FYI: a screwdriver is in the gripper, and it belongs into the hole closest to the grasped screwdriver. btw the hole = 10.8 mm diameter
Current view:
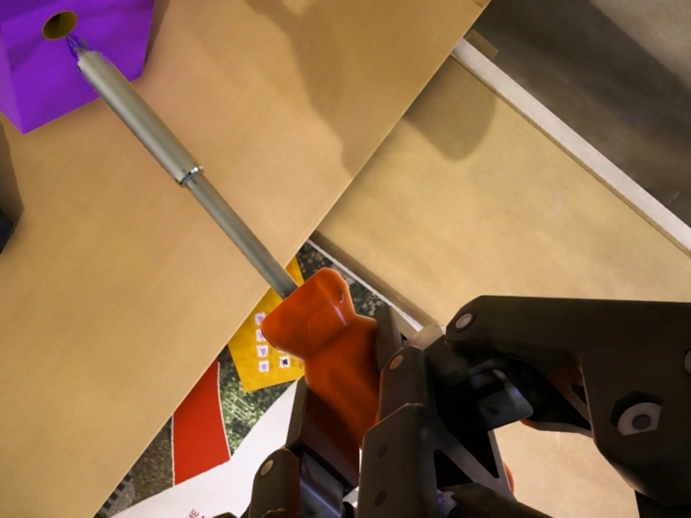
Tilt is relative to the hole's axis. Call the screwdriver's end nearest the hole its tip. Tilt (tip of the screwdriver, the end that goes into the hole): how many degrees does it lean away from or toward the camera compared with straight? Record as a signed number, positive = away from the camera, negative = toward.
7.9°
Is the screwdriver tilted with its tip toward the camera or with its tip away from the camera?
It's tilted 7.9° with its tip away from the camera.
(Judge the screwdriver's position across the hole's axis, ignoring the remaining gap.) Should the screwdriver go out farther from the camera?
Yes
